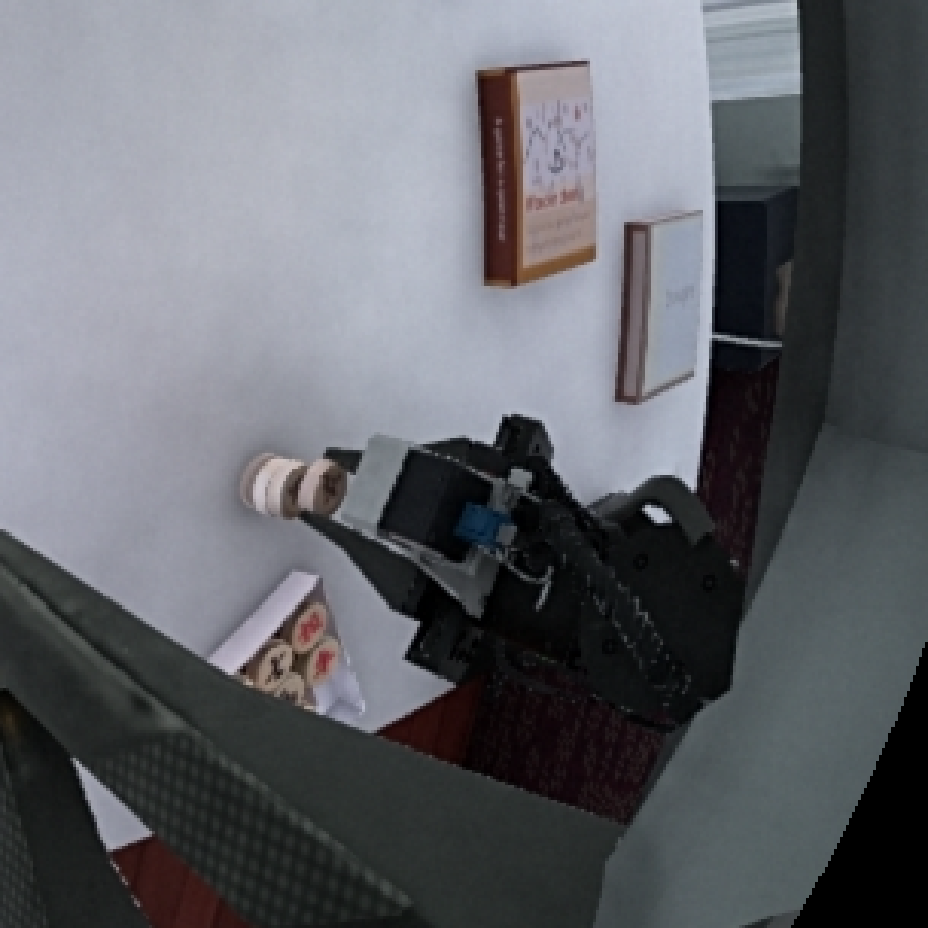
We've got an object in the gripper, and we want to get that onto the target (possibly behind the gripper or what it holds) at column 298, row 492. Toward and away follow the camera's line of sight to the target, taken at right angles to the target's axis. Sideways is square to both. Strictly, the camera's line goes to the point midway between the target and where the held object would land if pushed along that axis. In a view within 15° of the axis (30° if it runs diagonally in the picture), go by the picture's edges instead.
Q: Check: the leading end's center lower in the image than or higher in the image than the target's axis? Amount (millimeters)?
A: Higher, 5.3 mm
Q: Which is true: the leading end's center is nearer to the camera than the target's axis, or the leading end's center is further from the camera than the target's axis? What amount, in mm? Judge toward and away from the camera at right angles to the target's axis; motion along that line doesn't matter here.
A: Hard to tell from this view: probably between 5.0 mm nearer and 5.0 mm further. A closer look or another angle would help.
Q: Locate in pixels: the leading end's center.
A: (316, 486)
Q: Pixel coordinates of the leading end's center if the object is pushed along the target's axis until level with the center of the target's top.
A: (299, 480)
